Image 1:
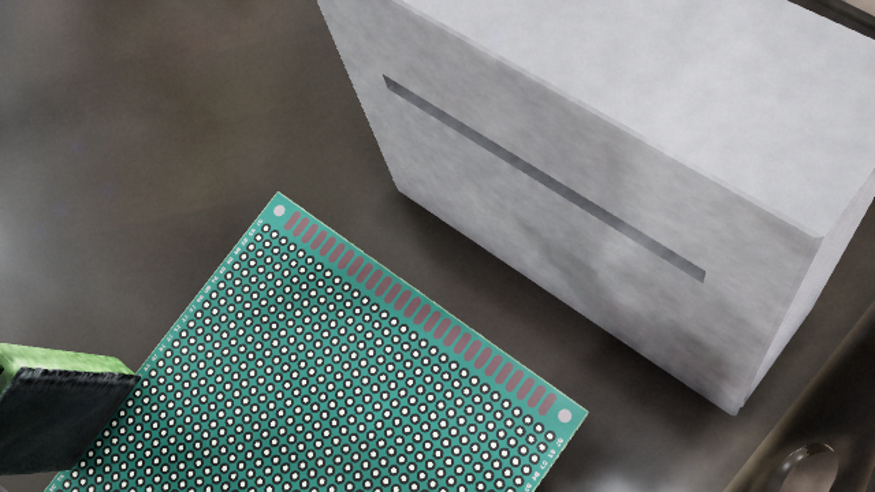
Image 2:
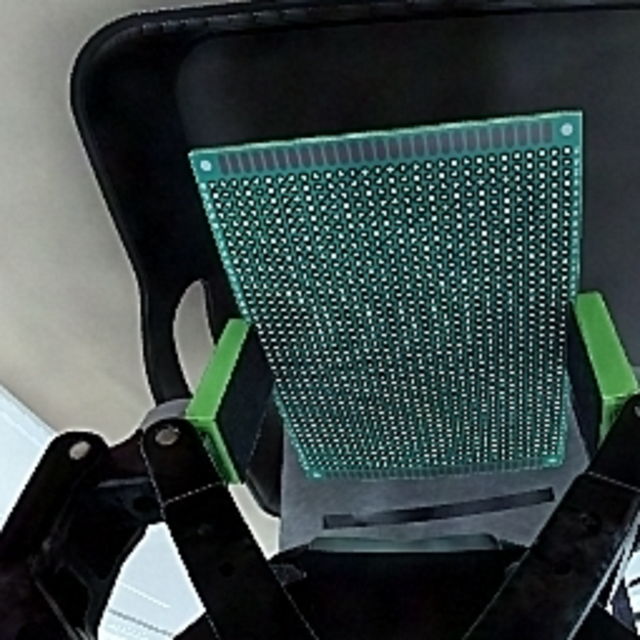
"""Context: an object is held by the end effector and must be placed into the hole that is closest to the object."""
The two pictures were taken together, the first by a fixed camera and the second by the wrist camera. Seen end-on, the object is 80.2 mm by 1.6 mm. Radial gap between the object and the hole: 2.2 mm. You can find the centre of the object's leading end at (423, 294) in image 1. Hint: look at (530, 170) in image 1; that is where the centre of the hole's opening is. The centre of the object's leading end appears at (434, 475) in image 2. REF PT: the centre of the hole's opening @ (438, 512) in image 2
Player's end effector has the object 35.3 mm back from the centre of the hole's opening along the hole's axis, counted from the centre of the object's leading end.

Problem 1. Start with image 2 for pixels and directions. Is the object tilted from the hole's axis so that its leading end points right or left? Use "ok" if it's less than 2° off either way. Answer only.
ok
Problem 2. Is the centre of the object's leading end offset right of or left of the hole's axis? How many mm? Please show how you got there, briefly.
Leading end at (434, 475), hole at (438, 512)
Gap along the axis ≈ 35.3 mm
Pushed straight in, it lands at (439, 512)
Its miss has a component of 0.5 px right
Scale that way ≈ 2.79 px/mm
Offset = 0.5 / 2.79 = 0.2 mm
So: right, 0.2 mm
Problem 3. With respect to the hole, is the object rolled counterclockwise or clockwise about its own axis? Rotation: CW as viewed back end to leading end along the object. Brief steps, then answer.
Across its leading end, its midline runs from (309, 478) to (561, 462)
Matched to the hole, that would run from (308, 486) to (559, 454)
So it's rolled about 5° clockwise
So: clockwise
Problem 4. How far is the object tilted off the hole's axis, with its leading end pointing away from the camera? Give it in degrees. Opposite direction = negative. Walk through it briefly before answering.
Leading end at (434, 475)
50 mm back along its center line: (417, 375)
If it were straight, that would be at (423, 395)
The difference has a component of 21.7 px away from the camera
At about 3.2 px/mm, that's 21.7 / 3.2 = 6.8 mm
Its back end leans asin(6.8 / 50) = 8° that way, so its leading end points towards the camera
So: -8
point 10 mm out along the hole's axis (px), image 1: (501, 204)
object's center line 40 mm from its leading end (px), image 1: (302, 457)
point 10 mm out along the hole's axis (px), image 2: (437, 502)
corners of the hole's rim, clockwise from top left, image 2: (322, 515), (552, 486), (555, 500), (322, 529)
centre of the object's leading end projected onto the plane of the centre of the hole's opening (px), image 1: (529, 169)
